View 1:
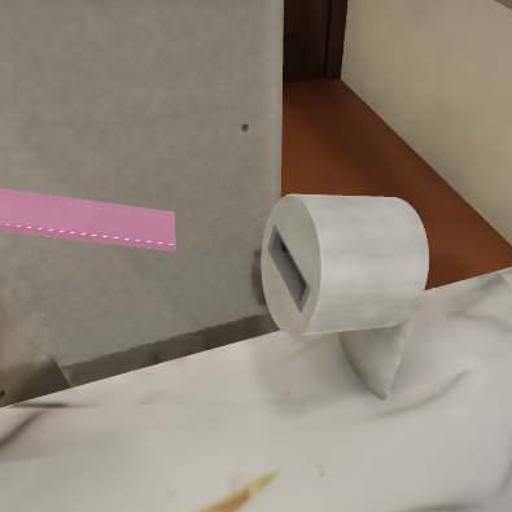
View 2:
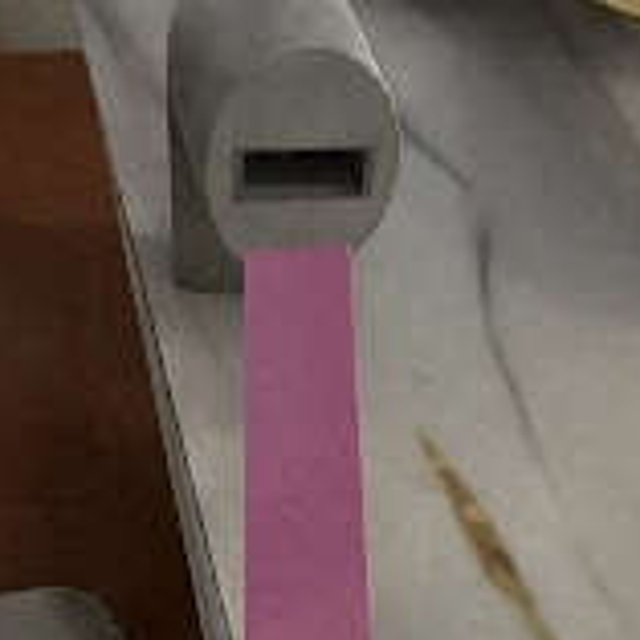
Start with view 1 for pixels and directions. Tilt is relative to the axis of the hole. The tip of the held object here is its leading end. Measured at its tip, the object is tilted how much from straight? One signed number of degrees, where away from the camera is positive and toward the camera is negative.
-11°

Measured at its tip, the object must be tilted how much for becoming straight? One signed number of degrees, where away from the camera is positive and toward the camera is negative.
+11°

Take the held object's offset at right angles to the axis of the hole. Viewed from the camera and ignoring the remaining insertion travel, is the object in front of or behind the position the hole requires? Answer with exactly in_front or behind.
behind

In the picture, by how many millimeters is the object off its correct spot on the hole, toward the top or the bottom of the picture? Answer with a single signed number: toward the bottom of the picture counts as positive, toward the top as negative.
-10.7 mm

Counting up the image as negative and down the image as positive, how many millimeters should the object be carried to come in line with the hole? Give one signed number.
+10.7 mm

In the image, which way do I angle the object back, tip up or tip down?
Tip up

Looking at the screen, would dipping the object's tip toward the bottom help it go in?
No

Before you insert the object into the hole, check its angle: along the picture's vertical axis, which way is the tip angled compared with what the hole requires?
Down
